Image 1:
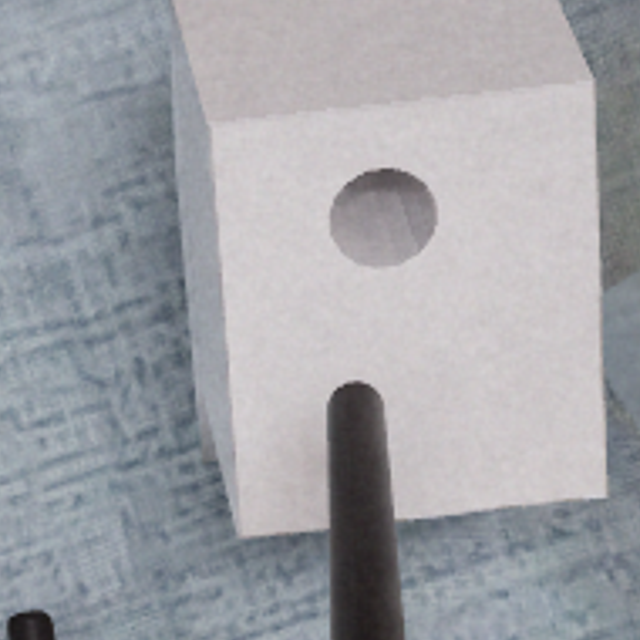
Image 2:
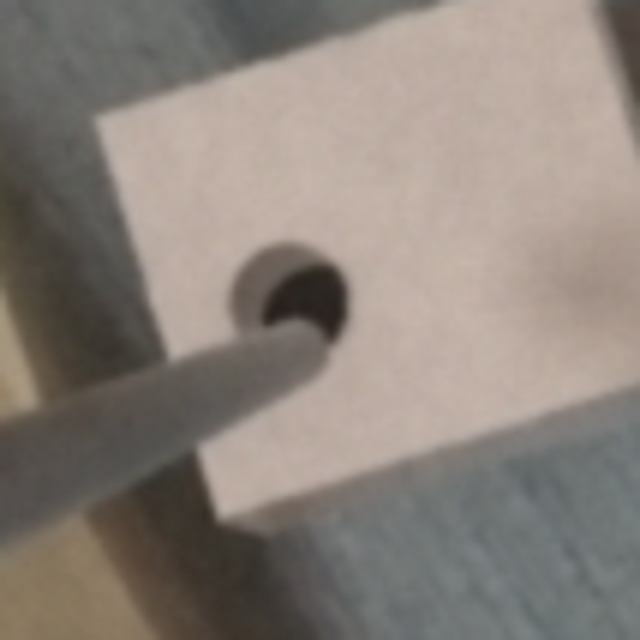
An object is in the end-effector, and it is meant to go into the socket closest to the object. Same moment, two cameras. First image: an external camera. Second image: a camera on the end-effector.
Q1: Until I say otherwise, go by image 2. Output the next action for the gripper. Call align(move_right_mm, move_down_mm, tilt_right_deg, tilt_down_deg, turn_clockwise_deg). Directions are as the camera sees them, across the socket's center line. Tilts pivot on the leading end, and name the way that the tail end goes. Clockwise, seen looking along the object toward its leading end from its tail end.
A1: align(-3.9, -5.4, 2, -8, 0)
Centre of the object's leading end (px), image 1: [355, 403]
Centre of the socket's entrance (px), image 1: [383, 218]
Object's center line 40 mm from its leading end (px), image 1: [367, 628]
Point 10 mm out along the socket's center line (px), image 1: [400, 270]
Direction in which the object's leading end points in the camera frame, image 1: [-0.01, -0.43, 0.90]
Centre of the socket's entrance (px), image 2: [288, 303]
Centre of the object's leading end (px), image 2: [300, 350]
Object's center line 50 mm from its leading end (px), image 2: [178, 405]
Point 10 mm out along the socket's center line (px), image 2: [273, 293]
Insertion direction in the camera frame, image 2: [0.17, 0.17, 0.97]
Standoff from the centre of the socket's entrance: 27.7 mm
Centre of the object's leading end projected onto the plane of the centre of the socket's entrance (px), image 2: [341, 374]
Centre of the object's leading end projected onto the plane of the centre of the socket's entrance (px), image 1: [309, 250]
